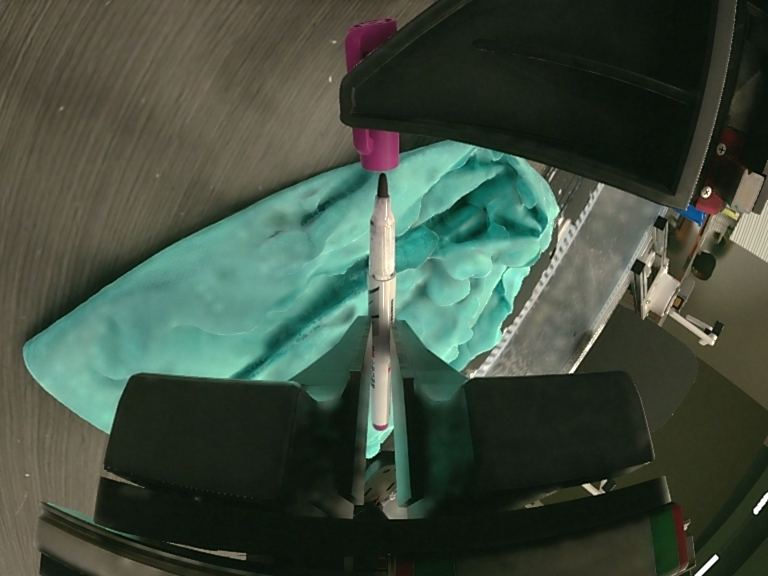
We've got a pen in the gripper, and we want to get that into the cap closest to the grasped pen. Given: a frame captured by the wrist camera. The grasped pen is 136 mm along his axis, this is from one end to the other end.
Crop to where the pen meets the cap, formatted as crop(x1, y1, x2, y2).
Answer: crop(320, 100, 450, 230)
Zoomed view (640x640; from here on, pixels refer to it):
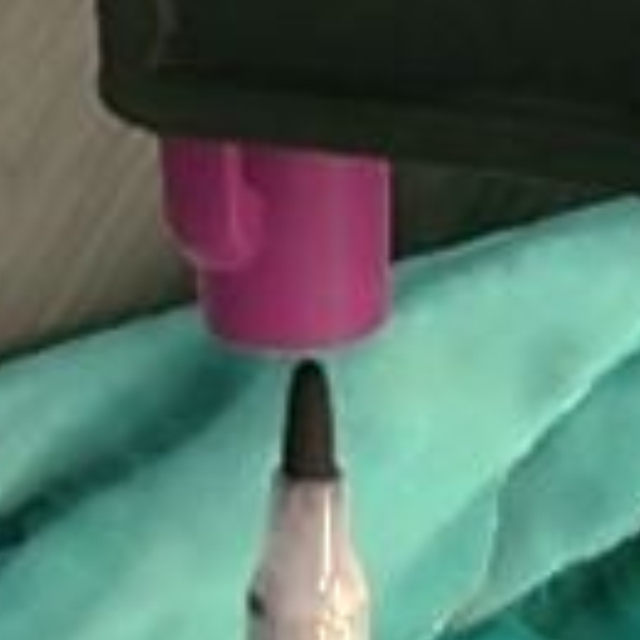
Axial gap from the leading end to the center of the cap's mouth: 3.5 mm
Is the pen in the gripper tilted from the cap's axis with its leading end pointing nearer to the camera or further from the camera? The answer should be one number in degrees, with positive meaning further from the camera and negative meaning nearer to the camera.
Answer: 0.4
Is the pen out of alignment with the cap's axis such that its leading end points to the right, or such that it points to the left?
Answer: Right
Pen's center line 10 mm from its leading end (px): [307, 508]
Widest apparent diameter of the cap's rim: 157 px
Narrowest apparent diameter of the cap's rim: 51 px
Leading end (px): [309, 358]
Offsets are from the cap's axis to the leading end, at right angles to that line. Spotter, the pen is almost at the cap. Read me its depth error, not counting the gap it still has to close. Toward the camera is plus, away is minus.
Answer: -2.8 mm
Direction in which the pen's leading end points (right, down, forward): [0.01, -0.79, -0.62]
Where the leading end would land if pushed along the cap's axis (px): [307, 305]
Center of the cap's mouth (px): [296, 321]
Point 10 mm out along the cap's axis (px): [304, 476]
